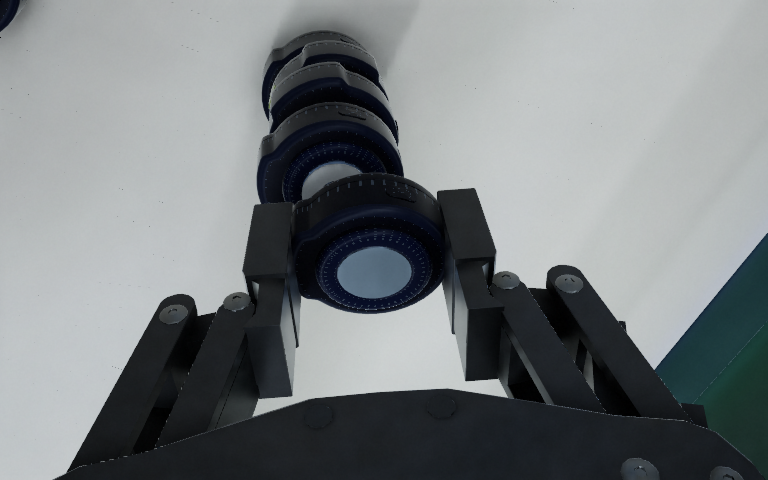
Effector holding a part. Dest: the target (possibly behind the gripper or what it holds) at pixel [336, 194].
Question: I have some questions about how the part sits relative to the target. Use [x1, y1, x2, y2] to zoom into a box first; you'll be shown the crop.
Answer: [190, 130, 450, 390]
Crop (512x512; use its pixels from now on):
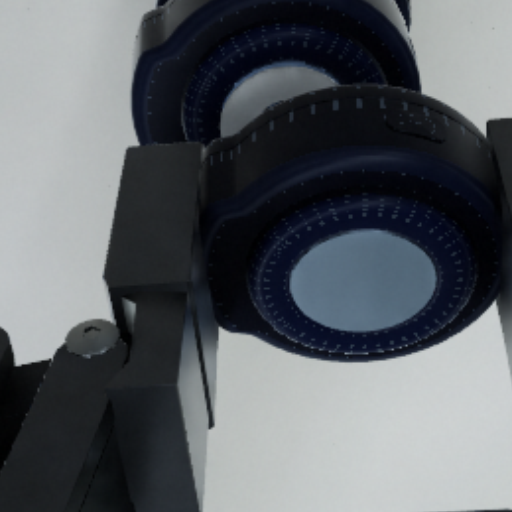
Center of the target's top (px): (288, 127)
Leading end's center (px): (347, 195)
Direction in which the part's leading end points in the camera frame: [-0.07, -0.70, 0.71]
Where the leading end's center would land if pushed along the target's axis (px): (338, 142)
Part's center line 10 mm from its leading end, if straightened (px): (357, 255)
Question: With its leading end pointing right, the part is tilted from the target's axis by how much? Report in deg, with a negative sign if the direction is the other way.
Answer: 3.4
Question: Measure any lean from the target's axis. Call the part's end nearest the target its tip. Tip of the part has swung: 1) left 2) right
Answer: 2
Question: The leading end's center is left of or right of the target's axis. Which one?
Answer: Right
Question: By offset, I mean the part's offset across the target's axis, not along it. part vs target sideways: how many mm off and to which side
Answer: 5.0 mm, right
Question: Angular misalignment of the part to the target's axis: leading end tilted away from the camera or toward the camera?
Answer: Toward
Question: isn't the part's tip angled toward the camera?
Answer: yes
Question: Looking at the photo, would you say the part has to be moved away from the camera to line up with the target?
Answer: No
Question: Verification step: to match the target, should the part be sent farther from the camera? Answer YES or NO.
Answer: NO
